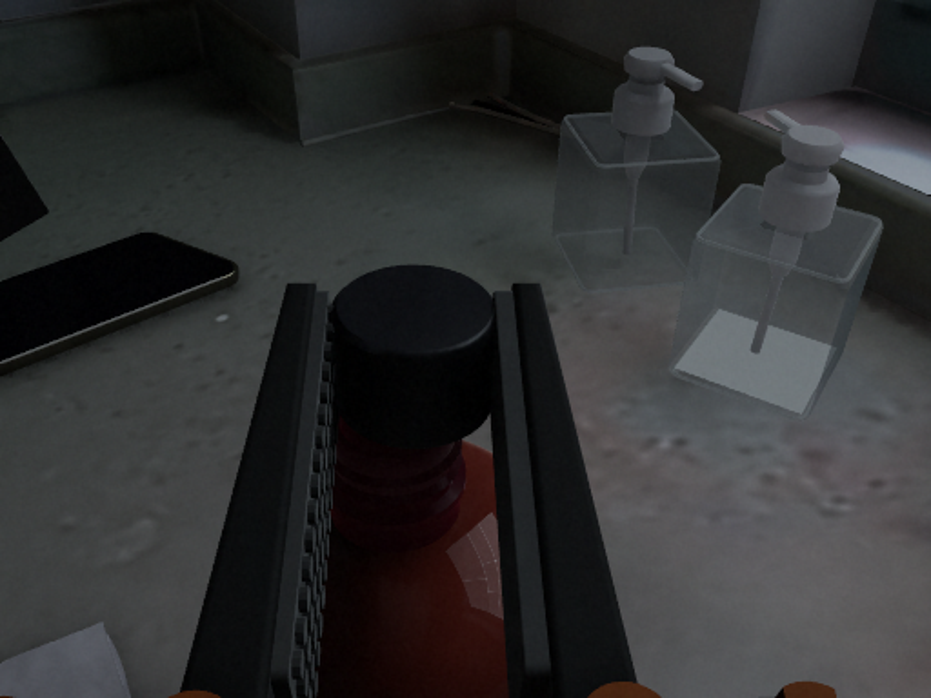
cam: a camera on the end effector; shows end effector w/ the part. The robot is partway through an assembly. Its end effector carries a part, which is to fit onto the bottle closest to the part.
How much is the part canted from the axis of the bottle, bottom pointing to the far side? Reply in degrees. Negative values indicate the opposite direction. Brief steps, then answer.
Bottom at (415, 397)
10 mm back along its center line: (415, 349)
If it were straight, that would be at (414, 349)
The difference has a component of 0.3 px to the far side
At about 3.71 px/mm, that's 0.3 / 3.71 = 0.1 mm
Its upper end leans asin(0.1 / 10) = 1° that way, so its bottom points to the near side
Answer: -1
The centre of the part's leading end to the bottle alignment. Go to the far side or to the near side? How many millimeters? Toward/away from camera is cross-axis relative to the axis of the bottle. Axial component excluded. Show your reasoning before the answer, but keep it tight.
Bottom at (415, 397), bottle at (391, 416)
Gap along the axis ≈ 5.7 mm
Pushed straight on, it lands at (415, 423)
Its miss has a component of 7.8 px to the near side
Scale that way ≈ 3.83 px/mm
Offset = 7.8 / 3.83 = 2.0 mm
Answer: 2.0 mm to the far side
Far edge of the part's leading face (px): (413, 351)
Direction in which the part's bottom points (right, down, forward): [-0.03, 0.81, 0.59]
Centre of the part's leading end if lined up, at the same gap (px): (390, 391)
